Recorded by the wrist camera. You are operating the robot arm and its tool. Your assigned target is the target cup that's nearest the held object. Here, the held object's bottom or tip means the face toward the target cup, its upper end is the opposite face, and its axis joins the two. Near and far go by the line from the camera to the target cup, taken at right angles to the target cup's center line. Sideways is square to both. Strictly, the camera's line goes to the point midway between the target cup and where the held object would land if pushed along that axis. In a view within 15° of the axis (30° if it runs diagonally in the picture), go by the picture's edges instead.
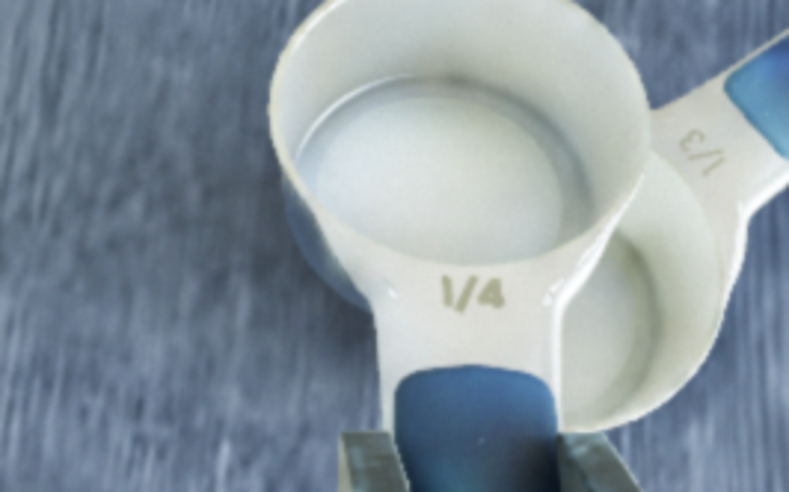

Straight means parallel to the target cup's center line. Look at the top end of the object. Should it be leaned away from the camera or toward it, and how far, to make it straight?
Toward the camera, 10 degrees

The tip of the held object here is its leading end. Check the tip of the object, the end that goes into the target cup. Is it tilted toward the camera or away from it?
Toward the camera

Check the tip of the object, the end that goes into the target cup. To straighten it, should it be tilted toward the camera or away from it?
Away from it

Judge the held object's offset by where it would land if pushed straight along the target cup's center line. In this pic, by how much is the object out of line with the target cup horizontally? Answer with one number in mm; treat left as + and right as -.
+24.4 mm

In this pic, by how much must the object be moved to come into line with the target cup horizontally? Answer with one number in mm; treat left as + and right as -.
-24.4 mm

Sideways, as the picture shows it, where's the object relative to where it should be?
Too far left
